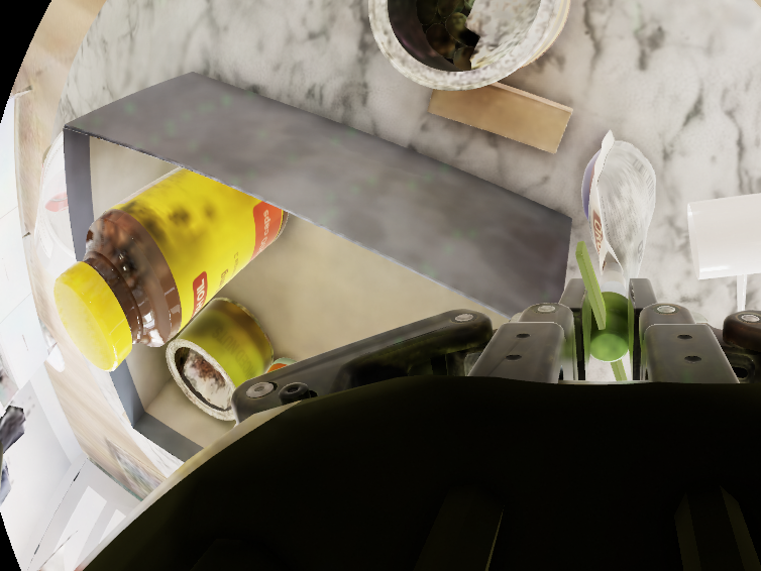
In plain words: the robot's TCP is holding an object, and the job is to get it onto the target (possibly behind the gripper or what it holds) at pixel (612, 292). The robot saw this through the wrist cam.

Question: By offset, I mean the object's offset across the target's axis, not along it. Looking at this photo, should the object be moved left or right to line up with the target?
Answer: It should be moved right.
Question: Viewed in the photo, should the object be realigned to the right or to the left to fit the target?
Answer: Right
